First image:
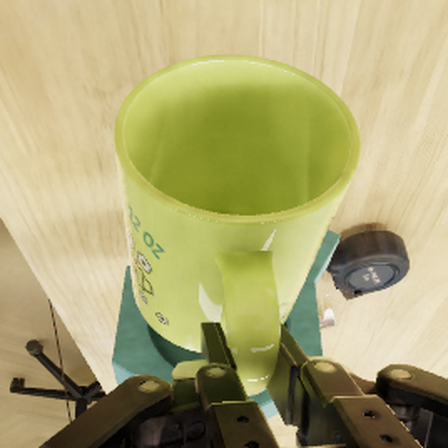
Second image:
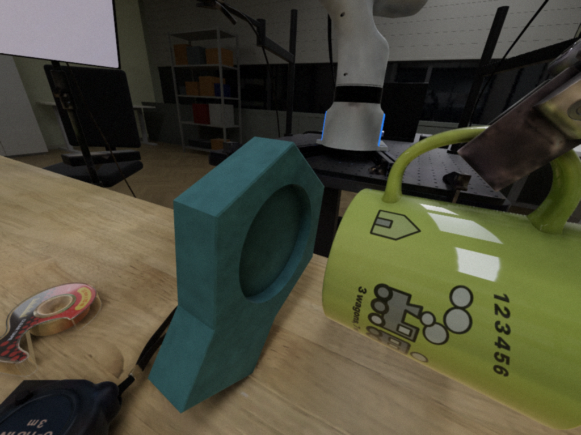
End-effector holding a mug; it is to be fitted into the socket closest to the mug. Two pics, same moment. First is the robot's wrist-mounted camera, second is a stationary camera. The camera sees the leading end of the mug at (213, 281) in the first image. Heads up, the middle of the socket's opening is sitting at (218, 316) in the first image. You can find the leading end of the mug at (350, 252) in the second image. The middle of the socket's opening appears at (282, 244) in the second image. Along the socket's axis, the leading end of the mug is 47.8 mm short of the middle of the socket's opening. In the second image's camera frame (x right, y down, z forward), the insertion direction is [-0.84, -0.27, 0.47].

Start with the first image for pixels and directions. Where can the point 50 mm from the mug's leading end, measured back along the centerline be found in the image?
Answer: (223, 216)

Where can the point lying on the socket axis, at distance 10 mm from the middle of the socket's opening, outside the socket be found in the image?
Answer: (220, 307)

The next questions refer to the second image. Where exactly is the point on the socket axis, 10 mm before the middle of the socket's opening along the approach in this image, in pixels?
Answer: (293, 248)

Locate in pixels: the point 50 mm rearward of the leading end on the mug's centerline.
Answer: (439, 281)

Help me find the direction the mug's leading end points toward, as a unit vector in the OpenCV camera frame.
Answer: [-0.84, -0.24, 0.49]

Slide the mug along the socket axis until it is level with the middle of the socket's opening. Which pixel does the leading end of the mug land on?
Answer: (288, 230)

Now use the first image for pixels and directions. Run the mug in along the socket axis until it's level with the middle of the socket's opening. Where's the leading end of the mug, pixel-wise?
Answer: (207, 328)

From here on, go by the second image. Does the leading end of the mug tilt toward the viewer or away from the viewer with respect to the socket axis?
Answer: Away

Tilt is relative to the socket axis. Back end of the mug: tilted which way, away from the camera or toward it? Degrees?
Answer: Toward the camera, 1.8°

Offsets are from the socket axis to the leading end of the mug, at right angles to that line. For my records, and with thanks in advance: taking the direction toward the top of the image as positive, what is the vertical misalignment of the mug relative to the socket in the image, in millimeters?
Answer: +10.9 mm

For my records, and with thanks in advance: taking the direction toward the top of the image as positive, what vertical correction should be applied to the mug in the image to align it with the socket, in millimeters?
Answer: -10.9 mm

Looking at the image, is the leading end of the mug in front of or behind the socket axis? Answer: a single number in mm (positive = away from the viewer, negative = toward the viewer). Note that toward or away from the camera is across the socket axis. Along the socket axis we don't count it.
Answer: 1.6

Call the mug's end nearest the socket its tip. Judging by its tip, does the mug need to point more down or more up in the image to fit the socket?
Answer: up

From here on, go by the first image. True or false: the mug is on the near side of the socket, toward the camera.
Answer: True

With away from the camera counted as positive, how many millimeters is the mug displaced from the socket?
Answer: -9.5 mm

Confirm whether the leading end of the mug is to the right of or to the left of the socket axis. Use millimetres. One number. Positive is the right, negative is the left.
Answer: -5.6

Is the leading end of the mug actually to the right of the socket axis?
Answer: No
